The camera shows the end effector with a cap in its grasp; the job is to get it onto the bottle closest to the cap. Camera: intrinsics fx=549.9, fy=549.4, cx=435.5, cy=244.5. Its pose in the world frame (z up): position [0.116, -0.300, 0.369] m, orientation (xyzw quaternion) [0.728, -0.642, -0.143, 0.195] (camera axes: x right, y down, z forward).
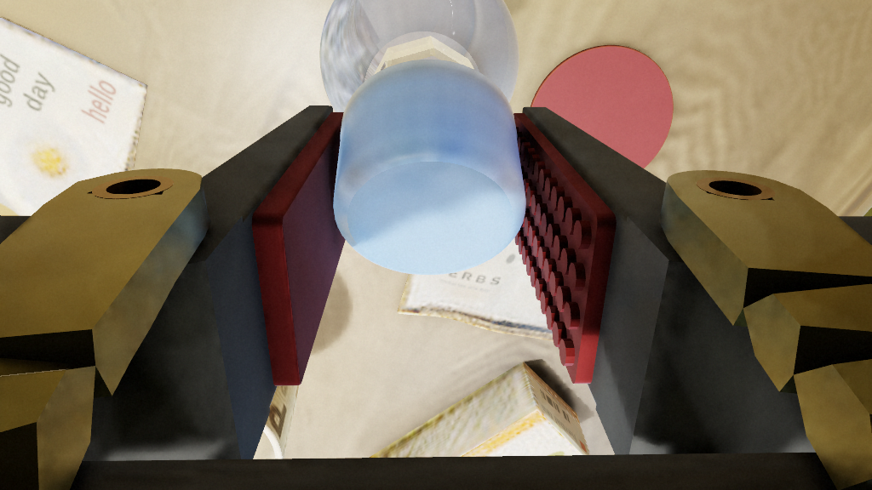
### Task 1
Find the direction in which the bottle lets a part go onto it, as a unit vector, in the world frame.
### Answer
[0.00, 0.00, -1.00]

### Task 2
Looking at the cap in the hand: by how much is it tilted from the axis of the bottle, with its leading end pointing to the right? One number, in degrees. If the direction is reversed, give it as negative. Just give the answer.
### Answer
1.1

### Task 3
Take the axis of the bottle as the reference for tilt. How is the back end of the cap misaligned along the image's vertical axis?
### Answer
Tilted down

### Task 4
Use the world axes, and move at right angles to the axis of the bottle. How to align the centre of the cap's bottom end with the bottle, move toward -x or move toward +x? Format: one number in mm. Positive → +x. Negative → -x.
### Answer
0

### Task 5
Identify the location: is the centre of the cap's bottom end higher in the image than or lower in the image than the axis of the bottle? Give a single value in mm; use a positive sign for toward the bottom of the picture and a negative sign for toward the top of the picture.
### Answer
0

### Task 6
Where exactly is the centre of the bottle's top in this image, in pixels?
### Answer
(425, 114)

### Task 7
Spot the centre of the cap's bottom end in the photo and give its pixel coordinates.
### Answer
(428, 133)

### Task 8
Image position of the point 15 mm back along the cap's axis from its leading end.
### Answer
(429, 190)

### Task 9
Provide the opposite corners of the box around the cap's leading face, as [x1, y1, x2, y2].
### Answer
[341, 56, 514, 193]

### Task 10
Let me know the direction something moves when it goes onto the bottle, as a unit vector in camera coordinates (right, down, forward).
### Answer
[-0.04, -0.47, 0.88]

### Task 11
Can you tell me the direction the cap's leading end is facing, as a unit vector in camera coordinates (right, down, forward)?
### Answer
[-0.02, -0.77, 0.64]

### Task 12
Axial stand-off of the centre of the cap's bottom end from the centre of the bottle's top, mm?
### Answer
Unclear when looking along the axis: probably 6 to 19 mm. A look from the side would settle it.

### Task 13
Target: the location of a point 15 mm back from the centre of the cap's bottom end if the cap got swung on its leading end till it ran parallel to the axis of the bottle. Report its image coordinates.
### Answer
(431, 159)

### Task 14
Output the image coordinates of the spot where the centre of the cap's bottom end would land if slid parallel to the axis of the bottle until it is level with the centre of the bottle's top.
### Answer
(426, 112)

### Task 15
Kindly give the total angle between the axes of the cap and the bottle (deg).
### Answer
22.5°
